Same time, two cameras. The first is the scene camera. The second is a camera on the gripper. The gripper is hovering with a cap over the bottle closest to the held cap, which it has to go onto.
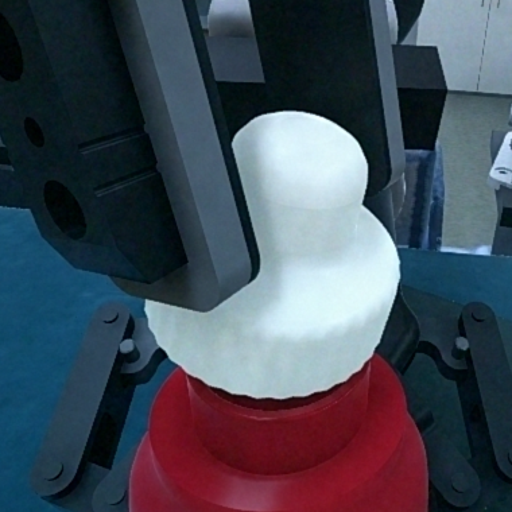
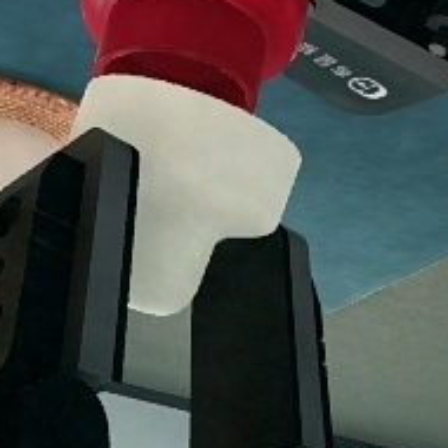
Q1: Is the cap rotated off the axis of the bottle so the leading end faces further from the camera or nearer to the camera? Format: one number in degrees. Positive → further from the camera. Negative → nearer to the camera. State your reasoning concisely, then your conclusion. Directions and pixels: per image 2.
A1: If it were straight, the cap would be seen about 64° from end-on
It's seen about 75° from end-on
Its tail end leans 75 - 64 = 11° further from the camera, so its leading end points nearer to the camera
Answer: -11
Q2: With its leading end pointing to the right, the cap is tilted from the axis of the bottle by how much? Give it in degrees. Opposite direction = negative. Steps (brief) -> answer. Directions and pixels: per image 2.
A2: Leading end at (194, 124)
30 mm back along its center line: (132, 293)
If it were straight, that would be at (158, 294)
The difference has a component of 25.7 px to the left
At about 6.33 px/mm, that's 25.7 / 6.33 = 4.1 mm
Its tail end leans asin(4.1 / 30) = 8° that way, so its leading end points to the right
Answer: 8
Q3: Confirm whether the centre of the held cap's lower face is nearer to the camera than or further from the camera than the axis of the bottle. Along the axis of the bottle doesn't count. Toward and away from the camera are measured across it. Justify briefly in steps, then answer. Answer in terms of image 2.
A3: Image 2: leading end at (194, 124), bottle at (174, 92)
Image 1: leading end at (270, 298), bottle at (280, 345)
Let g be the gap along the axis, d the offset away from image 2's camera, and s the offset to the right in image 2
s ≈ 4.6 mm
In image 2 it looks 4.6 mm out along the axis: 0.88 g + 0.47 d - 0.01 s = 4.6
In image 1 it looks -1.4 mm across the axis (right is positive): 1.0 d + 0.08 s = -1.4
Solving: g = 6.2 mm, d = -1.8 mm
Answer: Nearer
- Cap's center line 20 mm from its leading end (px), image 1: (291, 202)
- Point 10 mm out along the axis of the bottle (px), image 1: (279, 296)
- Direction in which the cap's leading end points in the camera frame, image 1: [-0.26, 0.79, 0.55]
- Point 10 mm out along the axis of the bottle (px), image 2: (162, 142)
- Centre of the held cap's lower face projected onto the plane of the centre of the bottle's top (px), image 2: (200, 93)
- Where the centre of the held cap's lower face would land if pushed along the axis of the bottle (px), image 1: (271, 327)
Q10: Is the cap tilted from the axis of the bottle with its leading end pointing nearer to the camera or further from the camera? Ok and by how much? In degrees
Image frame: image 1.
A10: Further, 9°
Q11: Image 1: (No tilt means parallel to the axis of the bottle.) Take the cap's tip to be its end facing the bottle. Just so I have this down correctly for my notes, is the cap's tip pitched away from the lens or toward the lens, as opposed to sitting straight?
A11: Away
